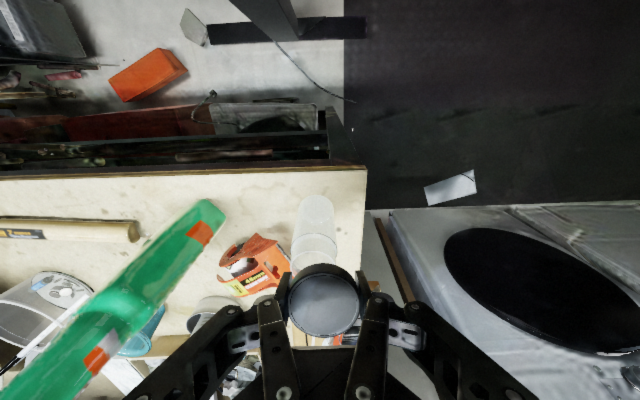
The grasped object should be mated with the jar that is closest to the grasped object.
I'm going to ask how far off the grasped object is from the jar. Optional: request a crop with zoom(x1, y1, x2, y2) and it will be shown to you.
zoom(240, 220, 400, 380)
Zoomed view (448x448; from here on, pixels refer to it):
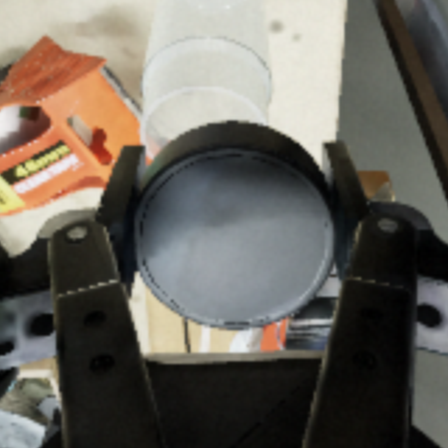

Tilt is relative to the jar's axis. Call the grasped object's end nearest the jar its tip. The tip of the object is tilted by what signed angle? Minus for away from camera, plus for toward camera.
-18°

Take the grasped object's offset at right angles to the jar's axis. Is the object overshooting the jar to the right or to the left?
right

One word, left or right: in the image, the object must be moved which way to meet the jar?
left

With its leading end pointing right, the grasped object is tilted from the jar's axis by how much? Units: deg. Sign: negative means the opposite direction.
+1

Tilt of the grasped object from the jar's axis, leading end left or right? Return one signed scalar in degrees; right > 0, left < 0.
+1

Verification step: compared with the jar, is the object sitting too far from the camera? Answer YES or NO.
NO
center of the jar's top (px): x=204, y=135
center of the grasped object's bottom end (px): x=233, y=210
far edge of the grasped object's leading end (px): x=230, y=296
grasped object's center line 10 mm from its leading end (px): x=233, y=235
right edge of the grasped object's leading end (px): x=331, y=214
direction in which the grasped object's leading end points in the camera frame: [0.02, -0.18, 0.98]
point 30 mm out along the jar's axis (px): x=199, y=218
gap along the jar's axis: 33.2 mm
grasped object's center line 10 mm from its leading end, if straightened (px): x=234, y=245
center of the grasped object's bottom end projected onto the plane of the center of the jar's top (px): x=233, y=118
